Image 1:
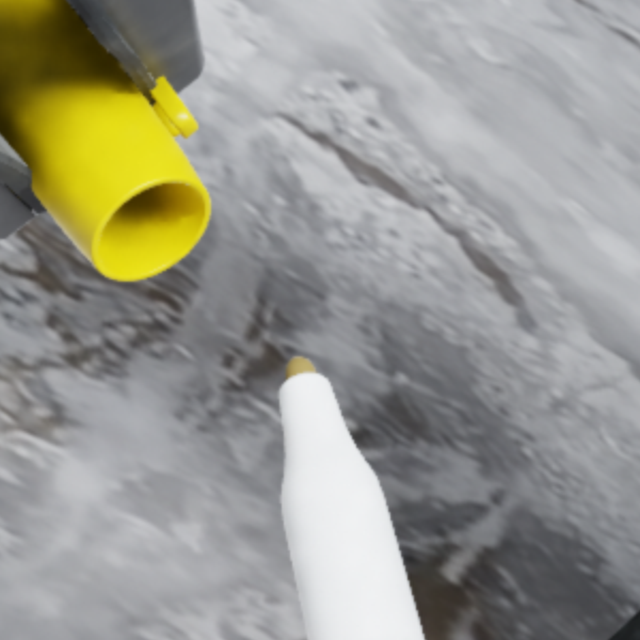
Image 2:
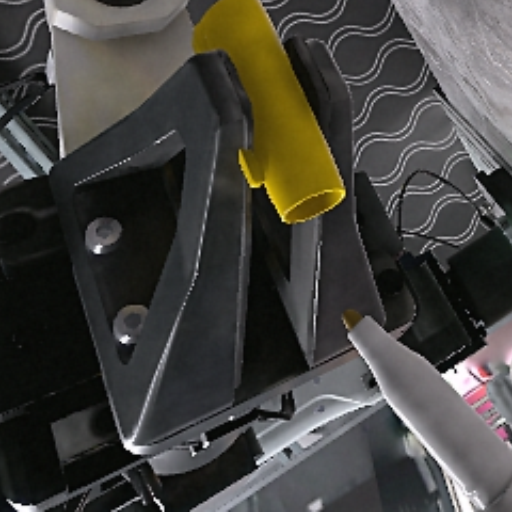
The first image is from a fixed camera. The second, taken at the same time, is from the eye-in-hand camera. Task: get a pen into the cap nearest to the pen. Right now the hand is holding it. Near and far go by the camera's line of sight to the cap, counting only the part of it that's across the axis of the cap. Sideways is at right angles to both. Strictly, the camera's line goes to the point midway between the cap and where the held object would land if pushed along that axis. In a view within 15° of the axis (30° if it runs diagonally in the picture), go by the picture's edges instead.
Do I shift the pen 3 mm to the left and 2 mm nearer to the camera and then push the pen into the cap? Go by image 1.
Not yet. Tilt the pen's back end 19 deg to the right, pivoting on its leading end. Then make that move, and guide it straight in.
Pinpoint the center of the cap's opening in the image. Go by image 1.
(151, 230)
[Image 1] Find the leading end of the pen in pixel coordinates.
(296, 358)
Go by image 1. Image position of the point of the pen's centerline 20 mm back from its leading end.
(348, 569)
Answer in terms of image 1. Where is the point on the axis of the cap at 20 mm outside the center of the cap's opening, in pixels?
(270, 391)
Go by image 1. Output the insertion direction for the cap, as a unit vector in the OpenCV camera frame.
[-0.43, -0.63, 0.65]
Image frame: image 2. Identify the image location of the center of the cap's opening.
(314, 206)
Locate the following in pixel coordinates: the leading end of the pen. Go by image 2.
(344, 311)
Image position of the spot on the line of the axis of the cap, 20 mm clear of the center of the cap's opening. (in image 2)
(366, 321)
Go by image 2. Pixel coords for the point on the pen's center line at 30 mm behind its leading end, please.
(487, 470)
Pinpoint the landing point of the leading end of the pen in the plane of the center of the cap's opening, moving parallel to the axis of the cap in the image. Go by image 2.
(299, 207)
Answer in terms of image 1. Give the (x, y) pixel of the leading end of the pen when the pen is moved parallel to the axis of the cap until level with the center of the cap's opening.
(191, 217)
